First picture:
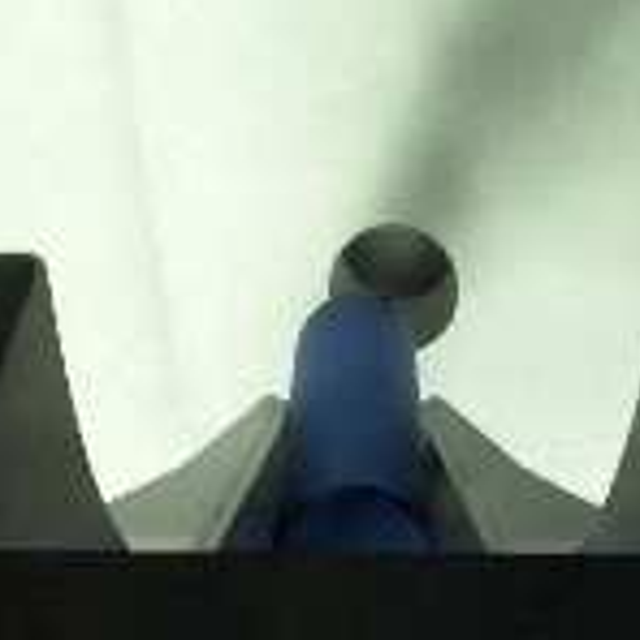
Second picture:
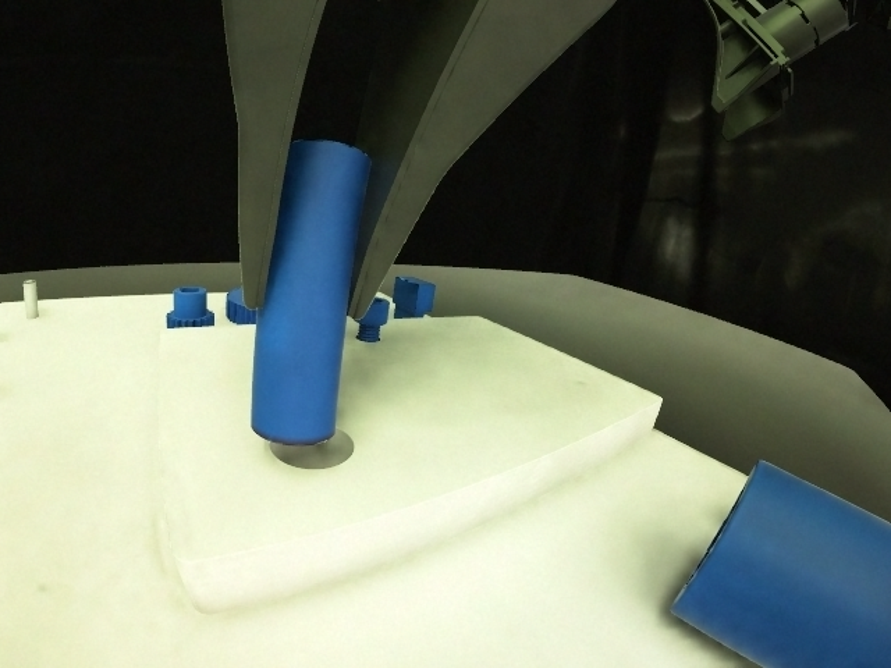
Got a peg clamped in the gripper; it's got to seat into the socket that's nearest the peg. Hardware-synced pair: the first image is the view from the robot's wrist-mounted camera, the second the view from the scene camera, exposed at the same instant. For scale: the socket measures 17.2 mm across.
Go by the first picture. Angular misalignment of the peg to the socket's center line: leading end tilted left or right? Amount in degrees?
3° left

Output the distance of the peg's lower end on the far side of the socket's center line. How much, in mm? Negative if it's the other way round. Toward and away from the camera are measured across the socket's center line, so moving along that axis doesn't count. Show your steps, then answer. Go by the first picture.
The first picture: leading end at (355, 356), socket at (393, 289)
The second picture: leading end at (293, 429), socket at (311, 443)
Let g be the gap along the axis, d the offset away from the first picture's camera, and s the offset to the right in the first picture
s ≈ -4.0 mm
In the first picture it looks 8.2 mm out along the axis: 0.46 g + 0.89 d + 0.02 s = 8.2
In the second picture it looks 2.4 mm out along the axis: 0.83 g - 0.55 d + 0.04 s = 2.4
Solving: g = 6.9 mm, d = 5.7 mm
So: 5.7

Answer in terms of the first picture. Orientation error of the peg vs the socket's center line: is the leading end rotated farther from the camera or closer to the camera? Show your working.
Leading end at (355, 356)
30 mm back along its center line: (353, 474)
If it were straight, that would be at (332, 520)
The difference has a component of 46.4 px closer to the camera
At about 9.48 px/mm, that's 46.4 / 9.48 = 4.9 mm
Its tail end leans asin(4.9 / 30) = 9° that way, so its leading end points farther from the camera
So: farther
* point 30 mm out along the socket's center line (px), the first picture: (380, 430)
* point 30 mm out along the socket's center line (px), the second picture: (318, 297)
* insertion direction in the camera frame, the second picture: [-0.16, 0.95, 0.28]
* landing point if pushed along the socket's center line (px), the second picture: (293, 459)
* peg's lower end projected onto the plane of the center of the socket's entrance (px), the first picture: (359, 327)
